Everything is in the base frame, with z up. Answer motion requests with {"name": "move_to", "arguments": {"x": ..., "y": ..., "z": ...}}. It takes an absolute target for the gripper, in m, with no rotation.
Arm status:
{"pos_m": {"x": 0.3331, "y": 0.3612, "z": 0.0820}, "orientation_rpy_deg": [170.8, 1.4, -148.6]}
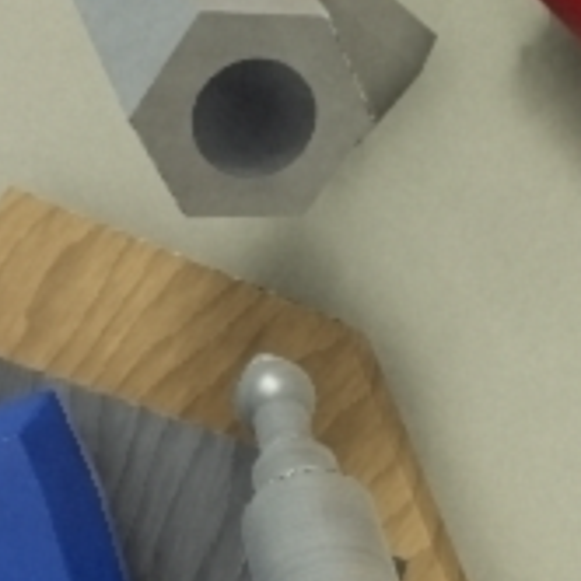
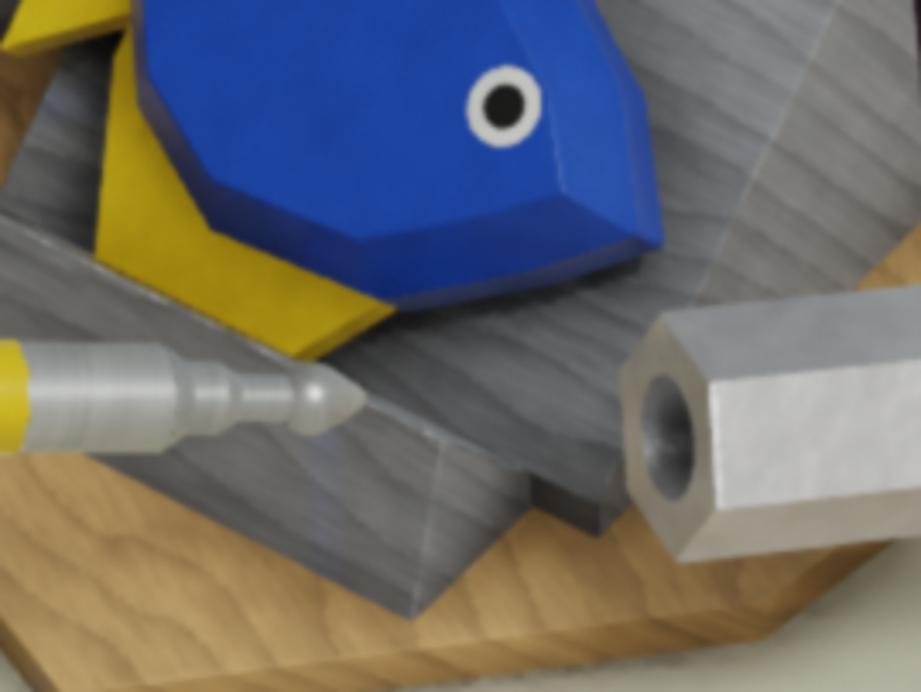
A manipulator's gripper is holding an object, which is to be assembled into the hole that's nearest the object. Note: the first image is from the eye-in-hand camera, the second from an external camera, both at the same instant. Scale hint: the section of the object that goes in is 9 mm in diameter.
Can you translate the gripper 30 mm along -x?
{"name": "move_to", "arguments": {"x": 0.3031, "y": 0.3612, "z": 0.0820}}
